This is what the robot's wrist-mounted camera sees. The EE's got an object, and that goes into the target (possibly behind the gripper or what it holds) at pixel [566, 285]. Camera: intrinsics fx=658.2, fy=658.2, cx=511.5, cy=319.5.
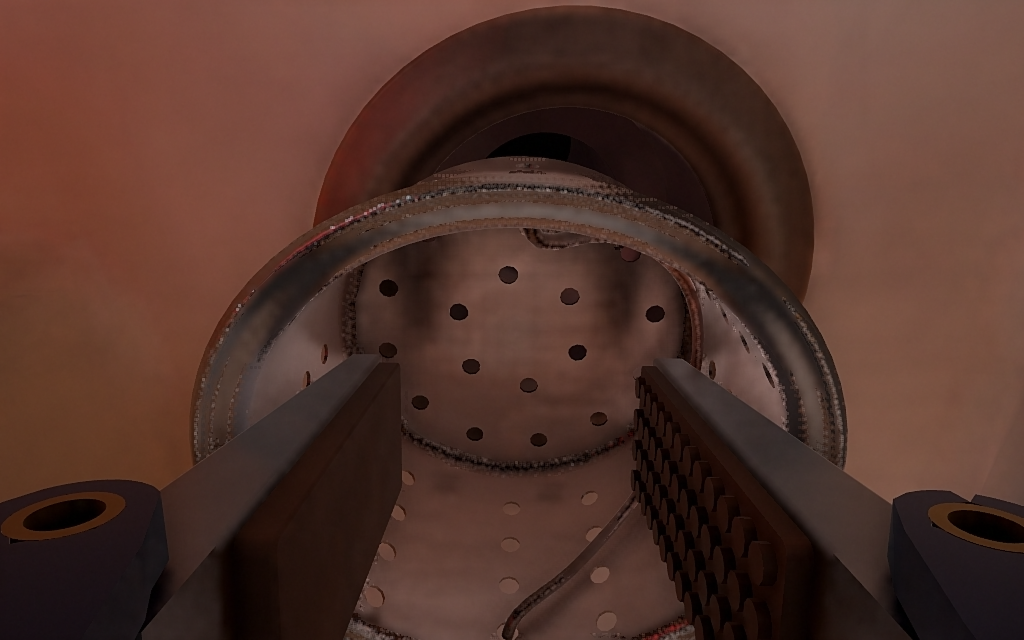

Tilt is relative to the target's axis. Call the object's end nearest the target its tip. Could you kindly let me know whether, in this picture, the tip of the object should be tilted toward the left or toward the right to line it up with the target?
The tip should be tilted toward the left.

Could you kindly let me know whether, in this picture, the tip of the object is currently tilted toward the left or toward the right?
The tip is tilted toward the right.

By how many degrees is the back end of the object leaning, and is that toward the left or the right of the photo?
4°, toward the left.

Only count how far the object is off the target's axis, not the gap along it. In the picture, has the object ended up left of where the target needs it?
Yes

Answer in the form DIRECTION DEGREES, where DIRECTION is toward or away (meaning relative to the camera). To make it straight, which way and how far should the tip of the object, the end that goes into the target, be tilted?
away 2

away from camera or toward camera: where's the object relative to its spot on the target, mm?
toward camera, 6.5 mm

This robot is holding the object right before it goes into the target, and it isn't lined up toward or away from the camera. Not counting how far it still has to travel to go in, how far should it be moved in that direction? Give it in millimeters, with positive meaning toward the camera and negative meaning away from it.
-6.5 mm
